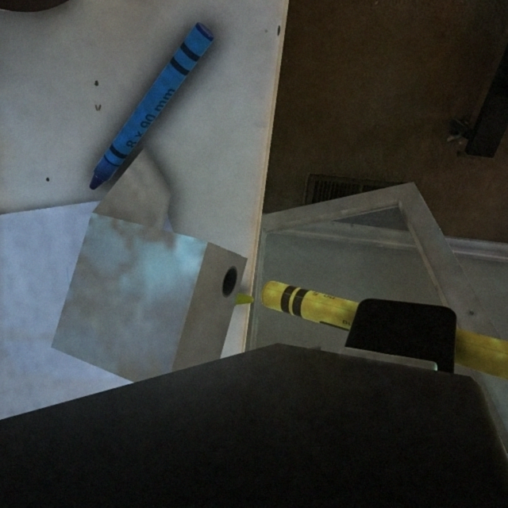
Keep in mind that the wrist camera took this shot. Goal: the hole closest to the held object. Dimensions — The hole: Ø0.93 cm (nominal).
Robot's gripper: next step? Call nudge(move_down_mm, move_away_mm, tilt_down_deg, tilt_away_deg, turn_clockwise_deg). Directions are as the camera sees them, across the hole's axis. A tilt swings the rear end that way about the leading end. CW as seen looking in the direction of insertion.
nudge(-0.2, 4.4, 0, 13, 0)

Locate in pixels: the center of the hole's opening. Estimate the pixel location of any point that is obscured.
[229, 281]

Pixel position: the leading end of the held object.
[268, 293]

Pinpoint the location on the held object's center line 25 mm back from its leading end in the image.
[344, 314]

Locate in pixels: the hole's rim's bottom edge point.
[225, 295]

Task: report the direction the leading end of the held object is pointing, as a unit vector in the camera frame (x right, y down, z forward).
[-0.80, -0.18, 0.57]

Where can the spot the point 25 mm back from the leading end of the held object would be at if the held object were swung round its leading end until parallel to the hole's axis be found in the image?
[349, 316]

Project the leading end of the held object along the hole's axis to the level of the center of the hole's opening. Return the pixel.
[224, 280]
